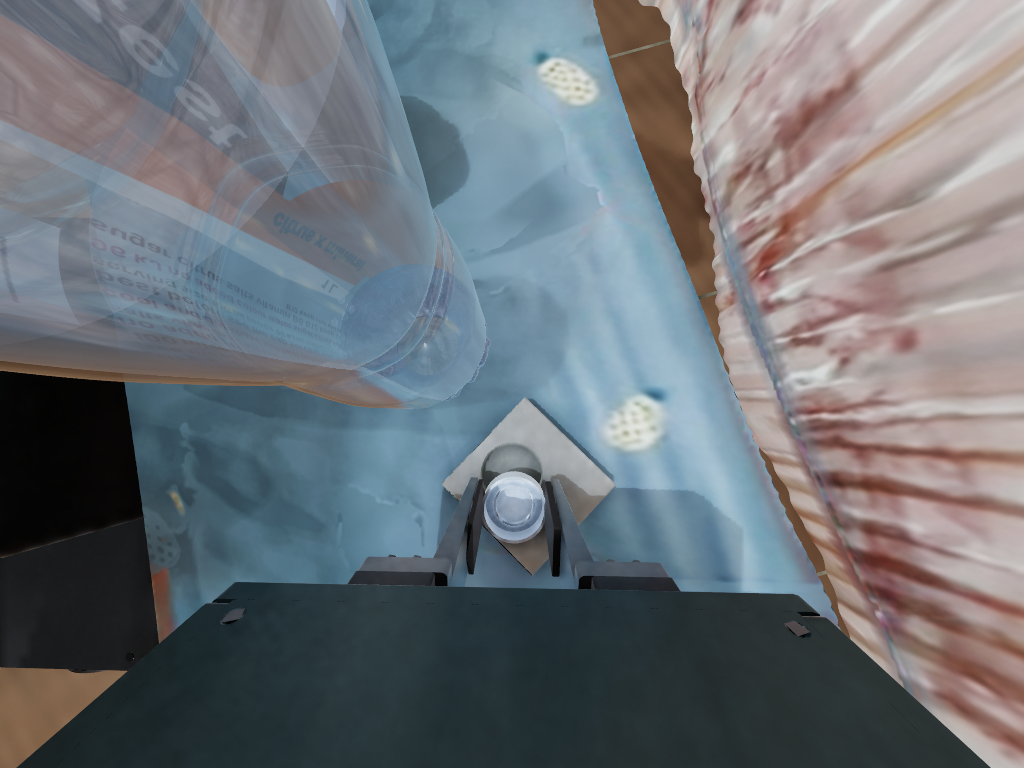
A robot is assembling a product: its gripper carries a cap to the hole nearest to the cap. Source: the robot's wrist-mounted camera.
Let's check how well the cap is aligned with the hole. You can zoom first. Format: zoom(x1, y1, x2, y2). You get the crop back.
zoom(420, 410, 600, 590)
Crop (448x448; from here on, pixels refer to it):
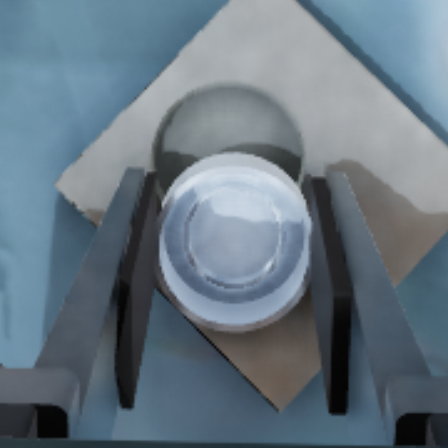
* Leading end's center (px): (234,228)
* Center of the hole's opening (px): (227,160)
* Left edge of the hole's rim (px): (150,160)
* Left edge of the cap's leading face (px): (157,228)
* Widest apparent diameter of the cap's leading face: 155 px
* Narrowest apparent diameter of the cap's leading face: 152 px
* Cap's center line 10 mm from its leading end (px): (234,245)
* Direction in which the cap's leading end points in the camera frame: [0.01, 0.03, 1.00]
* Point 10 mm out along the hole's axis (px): (227,168)
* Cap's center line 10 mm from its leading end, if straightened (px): (234,242)
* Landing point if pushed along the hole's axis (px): (234,222)
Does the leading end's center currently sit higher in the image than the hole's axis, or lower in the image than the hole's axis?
Lower
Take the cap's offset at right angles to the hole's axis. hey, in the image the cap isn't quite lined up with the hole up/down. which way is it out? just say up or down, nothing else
down
